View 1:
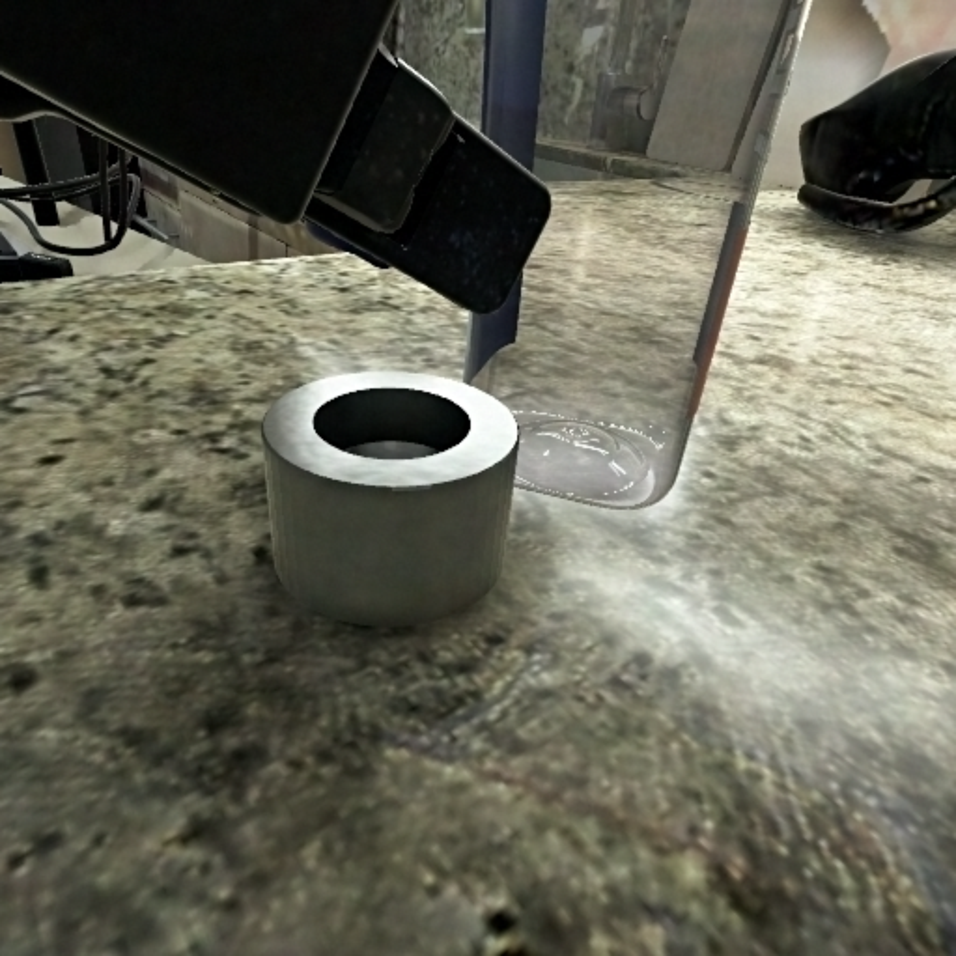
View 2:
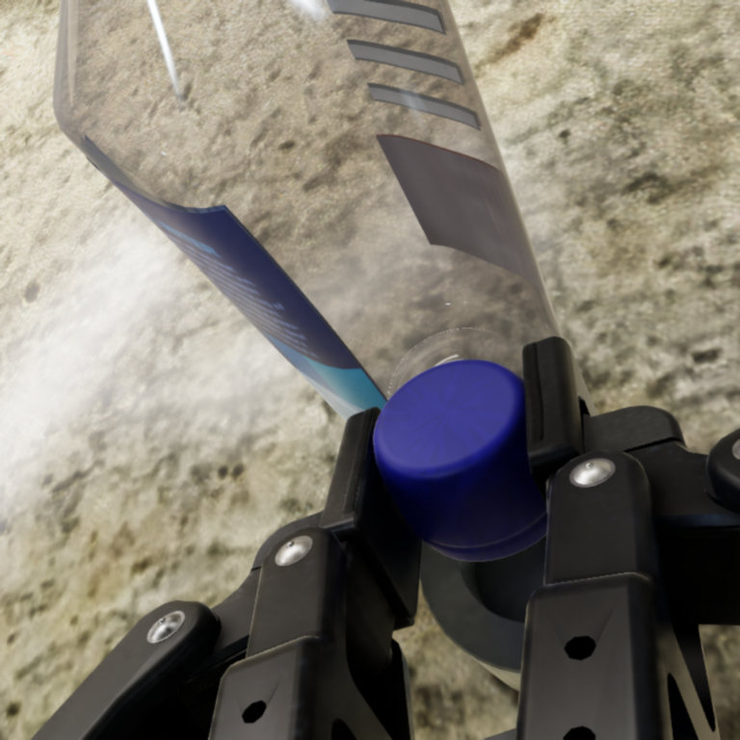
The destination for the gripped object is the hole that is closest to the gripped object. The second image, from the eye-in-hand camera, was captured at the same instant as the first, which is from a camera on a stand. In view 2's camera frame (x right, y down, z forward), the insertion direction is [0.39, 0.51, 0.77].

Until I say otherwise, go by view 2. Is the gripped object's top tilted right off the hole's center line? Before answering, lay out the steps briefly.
Leading end at (492, 494)
20 mm back along its center line: (454, 419)
If it were straight, that would be at (459, 445)
The difference has a component of 4.0 px left
At about 6.01 px/mm, that's 4.0 / 6.01 = 0.7 mm
Its top leans asin(0.7 / 20) = 2° that way, so its leading end points right
=> No

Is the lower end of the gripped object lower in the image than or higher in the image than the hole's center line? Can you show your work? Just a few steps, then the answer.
Leading end at (492, 494), hole at (529, 546)
Gap along the axis ≈ 32.5 mm
Pushed straight in, it lands at (533, 553)
Its miss has a component of 7.5 px down in the image
Scale that way ≈ 4.54 px/mm
Offset = 7.5 / 4.54 = 1.7 mm
=> Lower

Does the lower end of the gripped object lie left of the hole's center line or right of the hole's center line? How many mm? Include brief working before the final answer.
Leading end at (492, 494), hole at (529, 546)
Gap along the axis ≈ 32.5 mm
Pushed straight in, it lands at (533, 553)
Its miss has a component of 2.6 px right
Scale that way ≈ 4.68 px/mm
Offset = 2.6 / 4.68 = 0.6 mm
=> Right, 0.6 mm

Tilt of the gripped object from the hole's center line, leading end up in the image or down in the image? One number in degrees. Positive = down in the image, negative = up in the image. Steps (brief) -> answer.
Leading end at (492, 494)
20 mm back along its center line: (454, 419)
If it were straight, that would be at (459, 445)
The difference has a component of 29.0 px up in the image
At about 5.41 px/mm, that's 29.0 / 5.41 = 5.4 mm
Its top leans asin(5.4 / 20) = 16° that way, so its leading end points down in the image
=> 16
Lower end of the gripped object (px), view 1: (388, 258)
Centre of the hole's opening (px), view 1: (393, 420)
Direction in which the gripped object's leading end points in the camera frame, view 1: [-0.30, 0.88, 0.36]
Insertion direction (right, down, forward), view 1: [-0.08, 0.85, 0.52]
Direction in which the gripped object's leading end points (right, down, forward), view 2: [0.41, 0.71, 0.58]
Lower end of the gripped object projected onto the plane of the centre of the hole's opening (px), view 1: (386, 422)

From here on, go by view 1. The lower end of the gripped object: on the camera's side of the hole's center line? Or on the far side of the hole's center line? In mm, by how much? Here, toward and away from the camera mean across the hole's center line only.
Camera's side, 1.1 mm

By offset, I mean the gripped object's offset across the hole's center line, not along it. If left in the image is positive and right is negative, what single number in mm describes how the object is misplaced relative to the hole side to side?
+1.4 mm

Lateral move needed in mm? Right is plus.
1.4 mm
